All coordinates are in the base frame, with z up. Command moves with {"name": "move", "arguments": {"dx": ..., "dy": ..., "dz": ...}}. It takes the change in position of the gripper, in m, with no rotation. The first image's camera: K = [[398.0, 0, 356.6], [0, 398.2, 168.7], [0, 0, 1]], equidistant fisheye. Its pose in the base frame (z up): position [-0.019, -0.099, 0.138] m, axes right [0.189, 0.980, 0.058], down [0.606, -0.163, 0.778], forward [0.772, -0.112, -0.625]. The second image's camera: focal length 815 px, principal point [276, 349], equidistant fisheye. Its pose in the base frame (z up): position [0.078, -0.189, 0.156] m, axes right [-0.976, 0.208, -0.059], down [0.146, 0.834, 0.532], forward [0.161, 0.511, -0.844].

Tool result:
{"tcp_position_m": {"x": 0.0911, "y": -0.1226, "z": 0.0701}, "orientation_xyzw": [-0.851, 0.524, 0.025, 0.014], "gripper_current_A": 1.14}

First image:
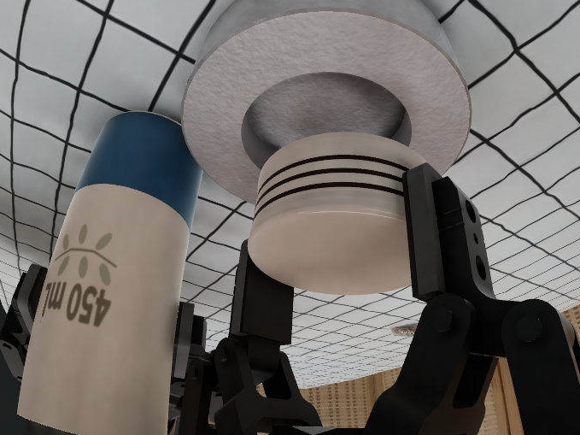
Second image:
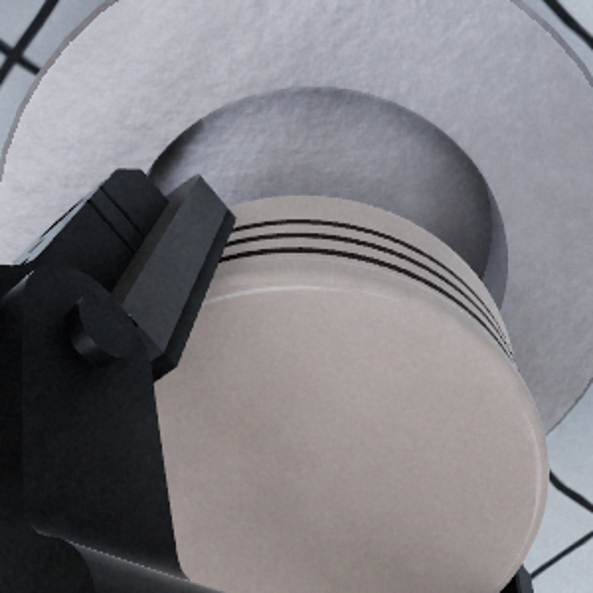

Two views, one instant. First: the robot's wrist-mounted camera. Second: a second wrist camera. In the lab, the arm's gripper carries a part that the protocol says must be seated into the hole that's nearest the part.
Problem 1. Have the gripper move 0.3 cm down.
{"name": "move", "arguments": {"dx": 0.0000, "dy": 0.0000, "dz": -0.0030}}

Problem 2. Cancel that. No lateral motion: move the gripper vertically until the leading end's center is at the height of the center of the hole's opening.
{"name": "move", "arguments": {"dx": 0.0000, "dy": 0.0000, "dz": -0.0252}}
